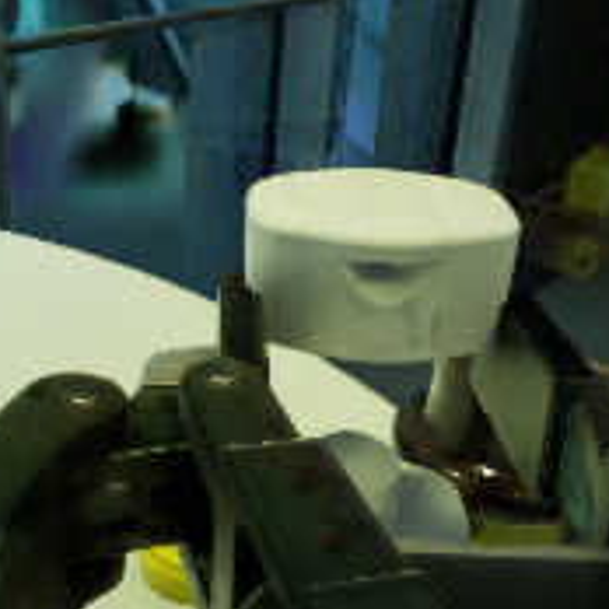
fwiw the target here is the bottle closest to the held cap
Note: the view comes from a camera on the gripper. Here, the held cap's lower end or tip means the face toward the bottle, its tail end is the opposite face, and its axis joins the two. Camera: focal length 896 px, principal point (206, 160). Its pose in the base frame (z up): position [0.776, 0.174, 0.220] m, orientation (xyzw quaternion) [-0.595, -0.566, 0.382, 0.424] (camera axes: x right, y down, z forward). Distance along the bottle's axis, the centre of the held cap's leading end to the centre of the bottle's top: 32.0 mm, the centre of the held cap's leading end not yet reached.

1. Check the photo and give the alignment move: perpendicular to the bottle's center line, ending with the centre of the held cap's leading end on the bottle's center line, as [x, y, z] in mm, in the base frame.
[0.5, -0.1, 0.0]
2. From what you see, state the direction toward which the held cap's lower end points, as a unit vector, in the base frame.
[-0.04, 0.01, -1.00]
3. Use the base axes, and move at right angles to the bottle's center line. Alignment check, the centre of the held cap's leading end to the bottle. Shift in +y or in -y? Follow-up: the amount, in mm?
0 mm
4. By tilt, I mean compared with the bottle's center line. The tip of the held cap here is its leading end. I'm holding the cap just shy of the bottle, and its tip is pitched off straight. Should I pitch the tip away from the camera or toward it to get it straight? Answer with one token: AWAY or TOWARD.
TOWARD
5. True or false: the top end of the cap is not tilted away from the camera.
True
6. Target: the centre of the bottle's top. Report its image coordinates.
(354, 459)
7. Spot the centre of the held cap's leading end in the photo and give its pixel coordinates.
(368, 315)
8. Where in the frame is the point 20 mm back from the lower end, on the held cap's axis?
(379, 217)
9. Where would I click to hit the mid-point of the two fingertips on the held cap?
(363, 323)
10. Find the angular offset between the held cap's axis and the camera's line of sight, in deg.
59°
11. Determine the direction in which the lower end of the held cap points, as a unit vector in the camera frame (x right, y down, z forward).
[-0.02, 0.92, 0.38]
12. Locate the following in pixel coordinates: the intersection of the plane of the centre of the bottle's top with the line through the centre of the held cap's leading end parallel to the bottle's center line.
(354, 457)
